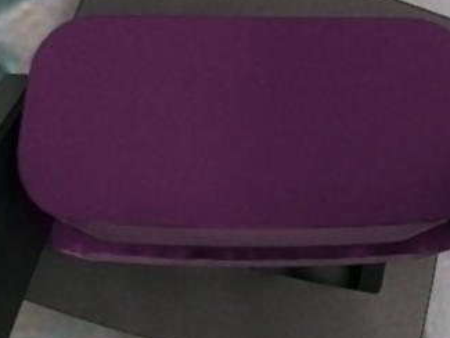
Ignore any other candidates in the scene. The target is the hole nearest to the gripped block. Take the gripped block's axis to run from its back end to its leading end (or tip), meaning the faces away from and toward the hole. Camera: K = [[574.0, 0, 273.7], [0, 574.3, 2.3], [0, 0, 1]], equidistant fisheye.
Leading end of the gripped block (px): [252, 182]
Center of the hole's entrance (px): [251, 183]
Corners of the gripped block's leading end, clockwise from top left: [95, 100], [409, 101], [423, 259], [82, 259]
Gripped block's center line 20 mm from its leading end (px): [253, 157]
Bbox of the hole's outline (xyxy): [72, 60, 407, 294]
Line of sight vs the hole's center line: 13 degrees
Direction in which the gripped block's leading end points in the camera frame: [-0.04, 0.49, 0.87]
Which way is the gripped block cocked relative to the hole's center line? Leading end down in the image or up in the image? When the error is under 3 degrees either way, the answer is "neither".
Down
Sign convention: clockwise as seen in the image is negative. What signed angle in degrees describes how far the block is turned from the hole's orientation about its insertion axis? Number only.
14
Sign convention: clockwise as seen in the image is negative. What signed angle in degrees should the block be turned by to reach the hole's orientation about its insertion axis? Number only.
-14
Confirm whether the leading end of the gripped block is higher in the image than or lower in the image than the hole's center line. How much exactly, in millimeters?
0.9 mm lower
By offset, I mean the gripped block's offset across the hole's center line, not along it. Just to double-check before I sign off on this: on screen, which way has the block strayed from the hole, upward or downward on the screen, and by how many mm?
Downward, 0.9 mm
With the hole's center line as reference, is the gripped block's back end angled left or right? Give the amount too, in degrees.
12 degrees left
